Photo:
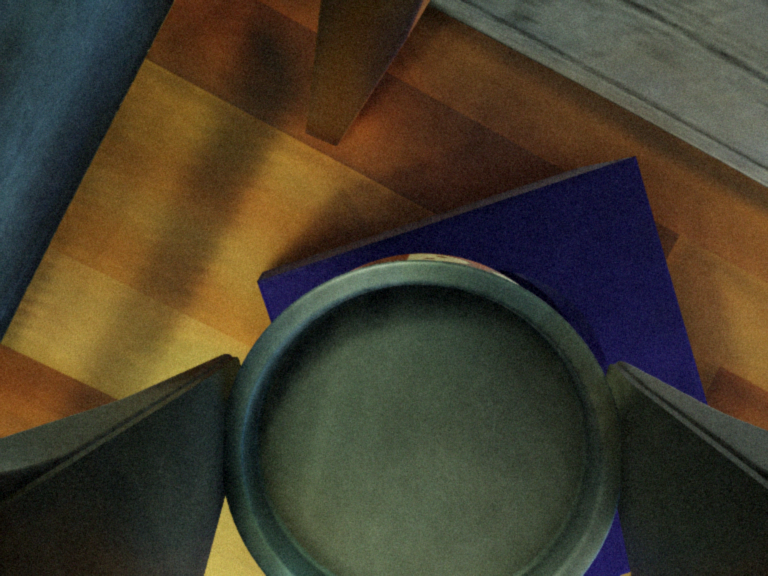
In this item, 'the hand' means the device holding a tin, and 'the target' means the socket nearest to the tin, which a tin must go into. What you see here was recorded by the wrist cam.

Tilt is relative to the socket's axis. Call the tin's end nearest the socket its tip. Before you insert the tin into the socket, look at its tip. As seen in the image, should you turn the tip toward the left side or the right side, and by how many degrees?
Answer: The left side, 10 degrees
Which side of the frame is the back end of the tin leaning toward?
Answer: Left
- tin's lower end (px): [423, 407]
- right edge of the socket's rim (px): [609, 394]
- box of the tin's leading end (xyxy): [270, 253, 580, 554]
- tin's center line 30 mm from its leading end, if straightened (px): [451, 446]
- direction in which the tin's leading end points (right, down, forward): [0.07, -0.13, 0.99]
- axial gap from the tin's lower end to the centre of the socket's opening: 37.3 mm
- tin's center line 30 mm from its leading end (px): [419, 456]
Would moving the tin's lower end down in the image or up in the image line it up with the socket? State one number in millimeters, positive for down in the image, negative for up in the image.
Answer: 5.9
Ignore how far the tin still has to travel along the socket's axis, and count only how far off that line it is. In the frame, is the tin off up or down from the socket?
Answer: up
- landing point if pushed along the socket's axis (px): [399, 375]
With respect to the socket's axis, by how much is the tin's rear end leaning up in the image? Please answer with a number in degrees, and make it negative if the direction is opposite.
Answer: -3
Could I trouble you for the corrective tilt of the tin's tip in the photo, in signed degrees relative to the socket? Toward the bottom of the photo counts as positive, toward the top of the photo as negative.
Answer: +3°
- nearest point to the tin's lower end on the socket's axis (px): [527, 434]
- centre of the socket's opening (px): [486, 397]
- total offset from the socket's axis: 22.3 mm
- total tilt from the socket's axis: 11°
